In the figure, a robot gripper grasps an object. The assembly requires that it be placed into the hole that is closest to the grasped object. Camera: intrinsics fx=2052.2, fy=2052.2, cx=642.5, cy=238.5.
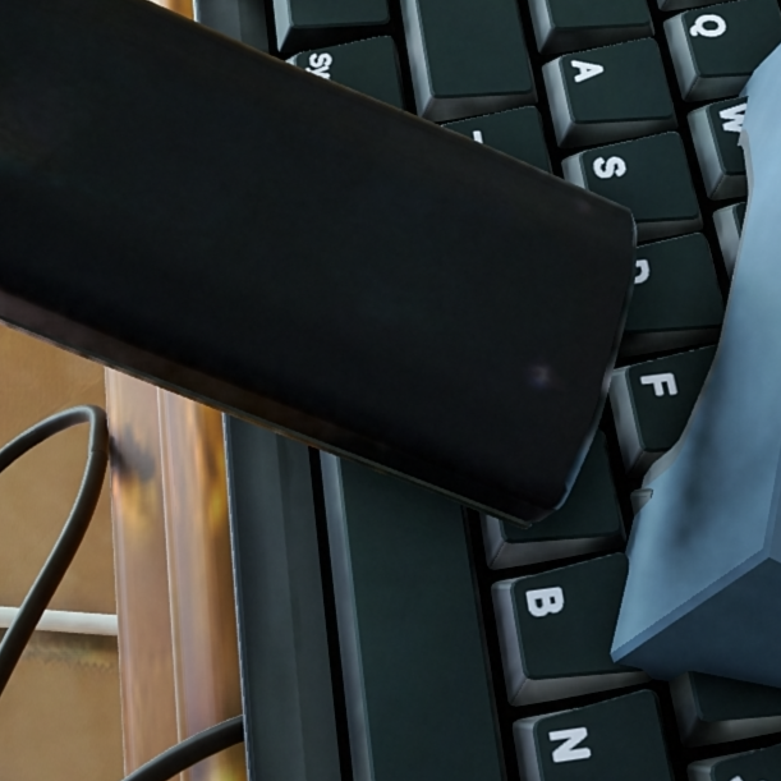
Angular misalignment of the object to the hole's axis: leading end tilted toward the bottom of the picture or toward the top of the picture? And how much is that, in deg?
2 deg up
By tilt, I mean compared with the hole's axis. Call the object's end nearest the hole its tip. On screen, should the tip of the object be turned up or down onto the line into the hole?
down
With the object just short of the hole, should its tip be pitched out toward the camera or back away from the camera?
Back away from the camera
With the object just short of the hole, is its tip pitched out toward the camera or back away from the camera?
Out toward the camera
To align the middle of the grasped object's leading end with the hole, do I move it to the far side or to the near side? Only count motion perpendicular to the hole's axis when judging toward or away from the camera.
far side
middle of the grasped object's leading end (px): [608, 355]
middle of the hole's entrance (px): [702, 285]
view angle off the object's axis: 75 deg
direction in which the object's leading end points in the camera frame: [0.88, 0.41, 0.25]
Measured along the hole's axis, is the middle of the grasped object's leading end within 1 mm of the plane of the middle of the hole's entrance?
no
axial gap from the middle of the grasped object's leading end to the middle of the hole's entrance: 0.0126 m
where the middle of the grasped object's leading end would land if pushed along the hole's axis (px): [691, 395]
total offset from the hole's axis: 0.0213 m
